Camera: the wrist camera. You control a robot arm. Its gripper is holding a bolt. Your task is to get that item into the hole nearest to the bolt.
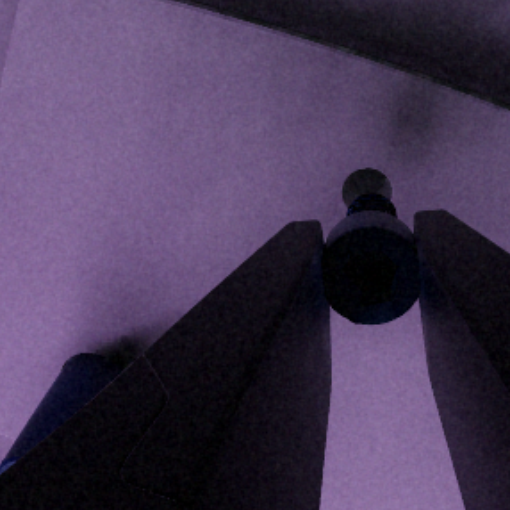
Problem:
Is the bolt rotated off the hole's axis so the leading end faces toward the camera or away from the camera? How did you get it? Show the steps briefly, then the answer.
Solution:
Leading end at (371, 216)
20 mm back along its center line: (369, 254)
If it were straight, that would be at (379, 261)
The difference has a component of 8.2 px toward the camera
At about 6.95 px/mm, that's 8.2 / 6.95 = 1.2 mm
Its back end leans asin(1.2 / 20) = 3° that way, so its leading end points away from the camera
Final answer: away

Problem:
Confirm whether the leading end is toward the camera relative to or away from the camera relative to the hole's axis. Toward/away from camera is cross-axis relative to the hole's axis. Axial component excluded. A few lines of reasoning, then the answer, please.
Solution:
Leading end at (371, 216), hole at (367, 192)
Gap along the axis ≈ 12.9 mm
Pushed straight in, it lands at (368, 195)
Its miss has a component of 3.2 px away from the camera
Scale that way ≈ 5.25 px/mm
Offset = 3.2 / 5.25 = 0.6 mm
Final answer: away
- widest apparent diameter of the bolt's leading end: 51 px
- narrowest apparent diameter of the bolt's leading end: 49 px
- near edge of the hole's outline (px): (363, 168)
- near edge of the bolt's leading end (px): (368, 192)
